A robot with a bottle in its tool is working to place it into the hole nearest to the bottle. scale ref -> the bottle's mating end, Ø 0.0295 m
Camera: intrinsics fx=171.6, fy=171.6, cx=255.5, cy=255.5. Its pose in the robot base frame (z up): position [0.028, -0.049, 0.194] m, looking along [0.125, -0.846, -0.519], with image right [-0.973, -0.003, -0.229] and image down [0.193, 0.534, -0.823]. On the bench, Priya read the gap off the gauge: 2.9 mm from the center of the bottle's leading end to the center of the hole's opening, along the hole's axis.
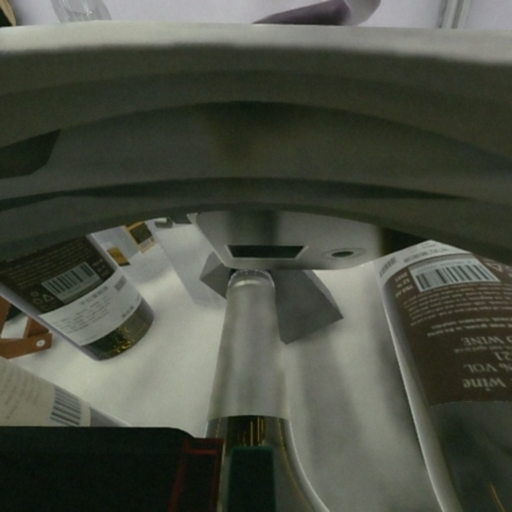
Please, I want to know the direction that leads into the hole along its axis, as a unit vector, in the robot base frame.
[0.03, -1.00, 0.00]

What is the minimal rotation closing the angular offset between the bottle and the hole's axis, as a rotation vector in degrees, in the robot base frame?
[5, 0, 2]

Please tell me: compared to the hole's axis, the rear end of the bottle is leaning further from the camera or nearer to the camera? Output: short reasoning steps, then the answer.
Leading end at (251, 281)
50 mm back along its center line: (249, 366)
If it were straight, that would be at (251, 361)
The difference has a component of 6.1 px further from the camera
At about 1.23 px/mm, that's 6.1 / 1.23 = 5.0 mm
Its rear end leans asin(5.0 / 50) = 6° that way, so its leading end points nearer to the camera
=> further

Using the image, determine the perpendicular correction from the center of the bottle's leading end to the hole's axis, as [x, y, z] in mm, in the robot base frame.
[0.3, 0.0, -0.1]

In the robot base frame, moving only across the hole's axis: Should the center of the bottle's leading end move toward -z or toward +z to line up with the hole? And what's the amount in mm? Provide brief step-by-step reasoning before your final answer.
Move to the right ≈ -0.3 mm, along [-0.97, -0.02, -0.25]
Move further from the camera ≈ 0.1 mm, along [0.25, 0.01, -0.97]
z: -0.3 × -0.25 + 0.1 × -0.97 = 0.0 mm
=> 0.0 mm
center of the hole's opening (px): (251, 278)
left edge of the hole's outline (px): (228, 278)
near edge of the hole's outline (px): (251, 259)
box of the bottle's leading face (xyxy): [230, 265, 271, 295]
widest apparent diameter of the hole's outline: 46 px
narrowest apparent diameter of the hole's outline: 35 px
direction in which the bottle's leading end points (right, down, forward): [-0.01, -0.61, 0.79]
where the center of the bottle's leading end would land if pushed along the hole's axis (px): (251, 278)
